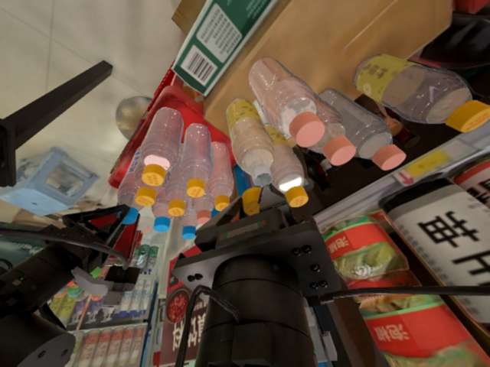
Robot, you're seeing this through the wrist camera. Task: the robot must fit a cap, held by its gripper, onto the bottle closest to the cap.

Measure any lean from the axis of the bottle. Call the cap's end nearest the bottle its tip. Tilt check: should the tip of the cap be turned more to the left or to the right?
left
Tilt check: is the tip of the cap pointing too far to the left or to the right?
right
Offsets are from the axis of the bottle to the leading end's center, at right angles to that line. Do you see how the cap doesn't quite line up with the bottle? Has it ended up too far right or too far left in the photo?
It's ended up too far left.
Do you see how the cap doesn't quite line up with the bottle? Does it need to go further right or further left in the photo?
It needs to go further right.
